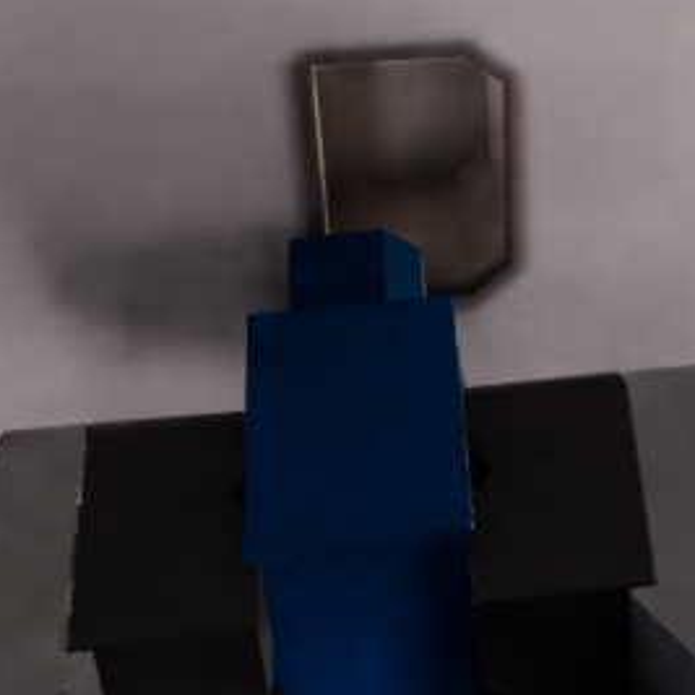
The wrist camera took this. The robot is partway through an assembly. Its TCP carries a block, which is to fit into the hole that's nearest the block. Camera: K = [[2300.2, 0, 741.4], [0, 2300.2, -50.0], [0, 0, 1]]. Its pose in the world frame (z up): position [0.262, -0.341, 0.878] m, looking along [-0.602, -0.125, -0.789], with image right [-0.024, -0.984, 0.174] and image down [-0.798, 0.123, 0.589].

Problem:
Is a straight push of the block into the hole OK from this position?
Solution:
No. Roll the block 3° clockwise, as seen from its tail end. Move the block 4 mm to the right and 10 mm nearer to the camera. Then slide it straight in.
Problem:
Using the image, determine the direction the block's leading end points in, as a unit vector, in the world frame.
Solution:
[0.00, -0.02, -1.00]
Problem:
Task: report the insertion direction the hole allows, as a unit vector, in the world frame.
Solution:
[0.00, 0.00, -1.00]
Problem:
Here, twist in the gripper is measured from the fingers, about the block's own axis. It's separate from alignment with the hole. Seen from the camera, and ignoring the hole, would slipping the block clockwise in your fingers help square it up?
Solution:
Yes
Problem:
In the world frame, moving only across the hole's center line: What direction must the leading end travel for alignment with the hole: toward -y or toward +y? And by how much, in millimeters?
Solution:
-y, 4 mm
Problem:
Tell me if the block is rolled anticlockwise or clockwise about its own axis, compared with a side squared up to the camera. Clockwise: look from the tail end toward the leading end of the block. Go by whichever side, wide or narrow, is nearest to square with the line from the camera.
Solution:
anticlockwise
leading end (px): [367, 325]
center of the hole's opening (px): [414, 185]
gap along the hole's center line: 2 mm
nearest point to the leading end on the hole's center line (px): [416, 201]
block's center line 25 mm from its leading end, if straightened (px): [388, 650]
